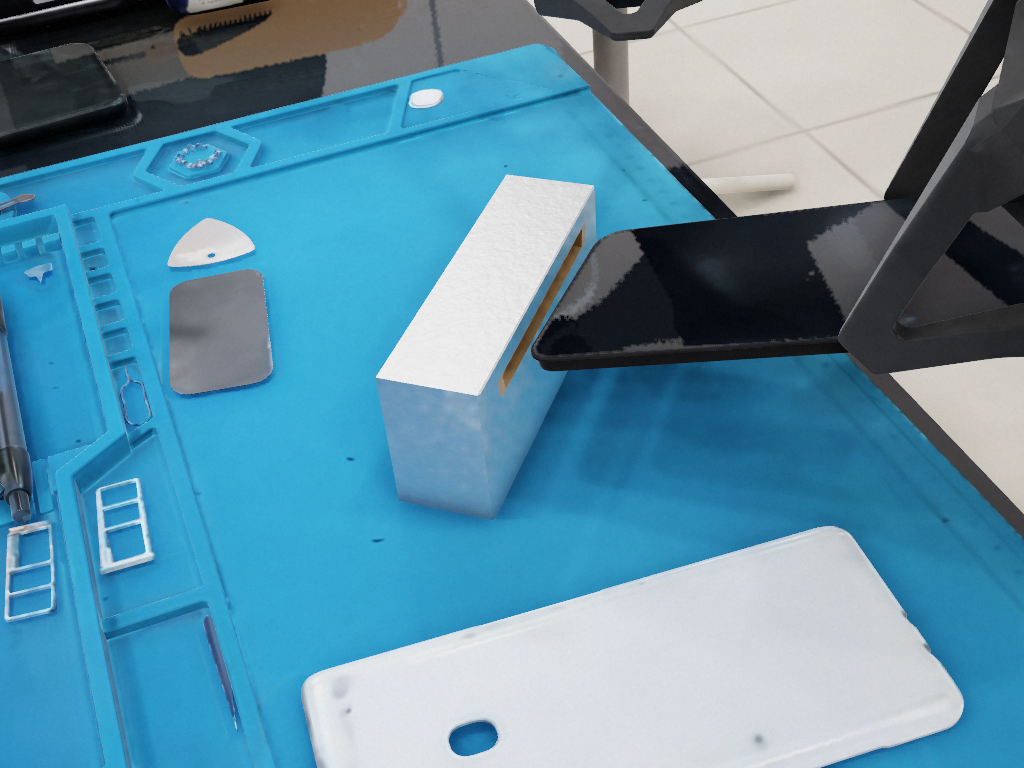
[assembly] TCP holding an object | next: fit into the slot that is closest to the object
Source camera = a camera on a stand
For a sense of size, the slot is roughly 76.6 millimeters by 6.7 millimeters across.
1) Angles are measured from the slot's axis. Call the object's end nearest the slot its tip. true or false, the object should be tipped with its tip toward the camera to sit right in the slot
true
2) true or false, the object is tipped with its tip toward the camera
false
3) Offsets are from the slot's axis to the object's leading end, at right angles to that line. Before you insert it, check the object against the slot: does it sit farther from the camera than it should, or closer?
Closer
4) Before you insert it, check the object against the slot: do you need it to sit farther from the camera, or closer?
Farther
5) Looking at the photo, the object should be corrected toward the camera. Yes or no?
No
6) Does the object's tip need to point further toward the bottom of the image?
No
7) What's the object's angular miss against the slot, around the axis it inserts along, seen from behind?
4 degrees clockwise
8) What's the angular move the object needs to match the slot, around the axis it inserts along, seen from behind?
4 degrees counterclockwise
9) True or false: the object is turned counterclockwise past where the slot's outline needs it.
False
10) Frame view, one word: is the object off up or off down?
up
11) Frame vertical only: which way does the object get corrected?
Toward the bottom
